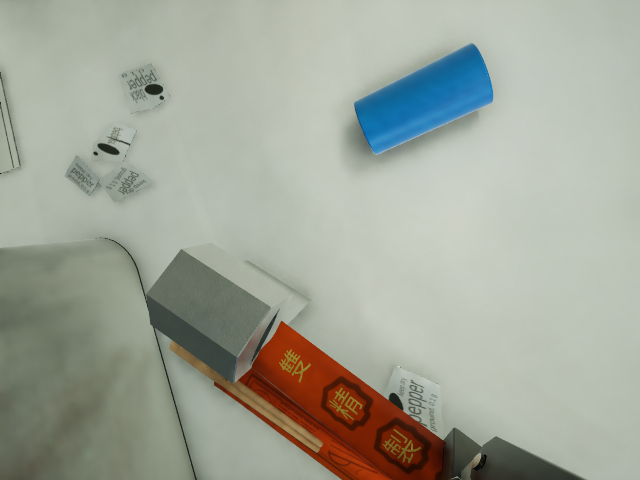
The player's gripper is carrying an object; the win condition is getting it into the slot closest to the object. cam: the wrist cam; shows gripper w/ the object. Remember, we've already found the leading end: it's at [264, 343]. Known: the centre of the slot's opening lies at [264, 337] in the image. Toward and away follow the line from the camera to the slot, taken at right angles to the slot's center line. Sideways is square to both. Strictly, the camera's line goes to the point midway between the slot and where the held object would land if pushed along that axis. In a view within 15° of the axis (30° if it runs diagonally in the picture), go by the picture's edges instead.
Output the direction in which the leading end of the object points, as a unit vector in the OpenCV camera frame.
[-0.81, -0.54, 0.23]

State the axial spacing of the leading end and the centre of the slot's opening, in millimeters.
2.9 mm

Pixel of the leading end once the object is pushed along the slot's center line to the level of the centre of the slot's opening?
[259, 340]

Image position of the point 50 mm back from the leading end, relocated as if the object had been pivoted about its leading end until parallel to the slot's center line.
[363, 410]

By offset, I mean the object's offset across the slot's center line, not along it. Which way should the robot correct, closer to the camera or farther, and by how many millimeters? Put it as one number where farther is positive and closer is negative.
+5.2 mm

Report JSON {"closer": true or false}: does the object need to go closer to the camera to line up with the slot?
{"closer": false}

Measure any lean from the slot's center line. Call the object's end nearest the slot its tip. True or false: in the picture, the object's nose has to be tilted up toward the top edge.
False

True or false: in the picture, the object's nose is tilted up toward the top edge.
True

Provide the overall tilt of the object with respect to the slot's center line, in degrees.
4°
